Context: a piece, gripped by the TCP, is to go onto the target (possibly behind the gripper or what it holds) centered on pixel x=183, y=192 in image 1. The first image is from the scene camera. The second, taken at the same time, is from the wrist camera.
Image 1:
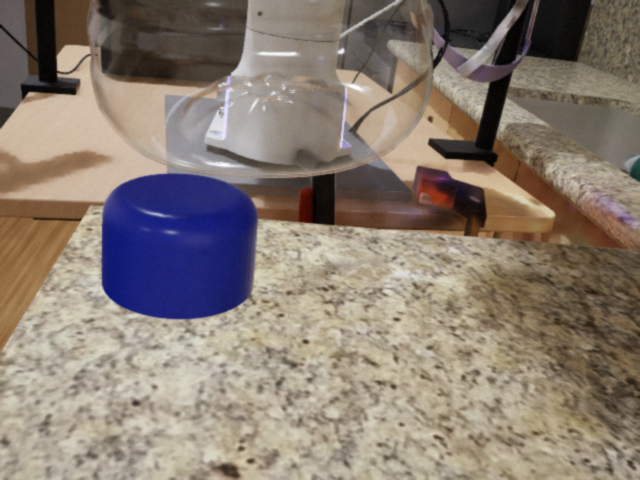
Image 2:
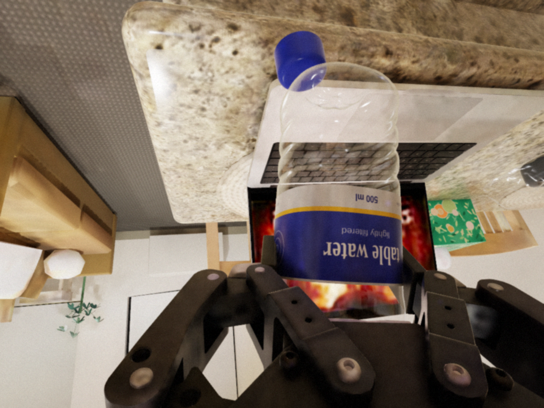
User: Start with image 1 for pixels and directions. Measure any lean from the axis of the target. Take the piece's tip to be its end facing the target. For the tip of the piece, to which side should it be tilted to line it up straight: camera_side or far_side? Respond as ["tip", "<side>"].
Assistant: ["tip", "camera_side"]

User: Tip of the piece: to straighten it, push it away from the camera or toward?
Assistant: Toward

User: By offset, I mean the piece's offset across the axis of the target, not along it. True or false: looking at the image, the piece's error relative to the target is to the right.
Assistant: True

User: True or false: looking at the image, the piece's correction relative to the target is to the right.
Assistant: False

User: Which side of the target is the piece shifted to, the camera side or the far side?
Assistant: The far side, 6.9 mm.

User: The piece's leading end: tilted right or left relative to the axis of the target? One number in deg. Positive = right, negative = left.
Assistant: 7
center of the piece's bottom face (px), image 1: (269, 121)
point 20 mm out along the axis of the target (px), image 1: (187, 92)
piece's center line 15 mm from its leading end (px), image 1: (266, 48)
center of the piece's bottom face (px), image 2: (336, 90)
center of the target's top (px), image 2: (303, 77)
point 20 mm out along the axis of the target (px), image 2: (307, 104)
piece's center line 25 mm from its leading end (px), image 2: (335, 129)
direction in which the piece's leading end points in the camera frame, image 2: [0.06, -0.98, 0.20]
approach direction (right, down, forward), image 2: [-0.11, -0.94, 0.34]
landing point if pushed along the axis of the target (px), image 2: (331, 70)
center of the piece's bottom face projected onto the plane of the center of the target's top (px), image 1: (262, 186)

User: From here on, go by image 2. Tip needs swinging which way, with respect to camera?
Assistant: Away from the camera.

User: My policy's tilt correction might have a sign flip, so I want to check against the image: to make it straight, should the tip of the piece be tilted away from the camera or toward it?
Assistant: The tip should be tilted away from the camera.
